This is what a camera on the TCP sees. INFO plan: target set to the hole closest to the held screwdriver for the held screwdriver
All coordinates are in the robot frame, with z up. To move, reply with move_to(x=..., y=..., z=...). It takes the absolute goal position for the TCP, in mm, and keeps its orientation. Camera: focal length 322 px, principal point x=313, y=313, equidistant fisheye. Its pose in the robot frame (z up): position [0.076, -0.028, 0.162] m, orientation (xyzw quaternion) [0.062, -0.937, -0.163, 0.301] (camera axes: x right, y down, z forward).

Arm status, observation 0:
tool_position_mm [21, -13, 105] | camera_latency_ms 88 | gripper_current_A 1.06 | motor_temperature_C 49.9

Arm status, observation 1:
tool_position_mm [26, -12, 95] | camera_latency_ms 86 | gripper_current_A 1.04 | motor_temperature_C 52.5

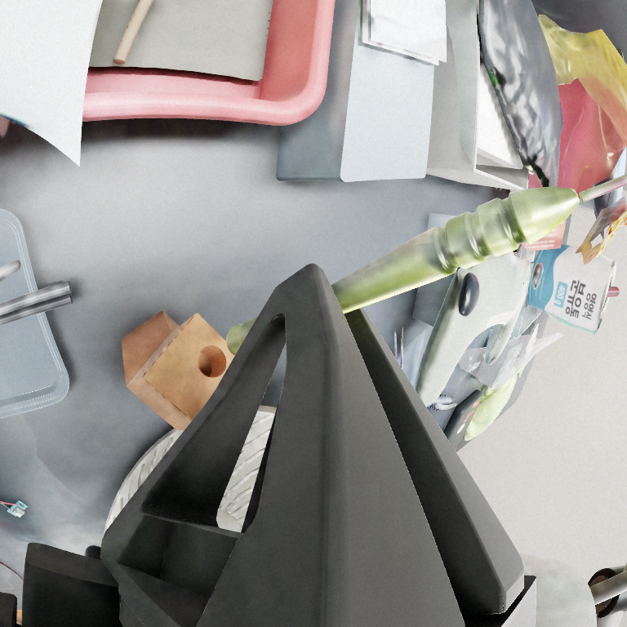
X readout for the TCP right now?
26

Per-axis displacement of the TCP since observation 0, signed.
[5, 1, -10]

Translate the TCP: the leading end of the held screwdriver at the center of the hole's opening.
move_to(x=31, y=0, z=86)

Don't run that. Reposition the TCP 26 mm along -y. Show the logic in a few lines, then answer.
Now at [26, -12, 95]
Move by [0, -26, 0]
x: 26 + 0 = 26
y: -12 - 26 = -38
z: 95 + 0 = 95
So: move_to(x=26, y=-38, z=95)
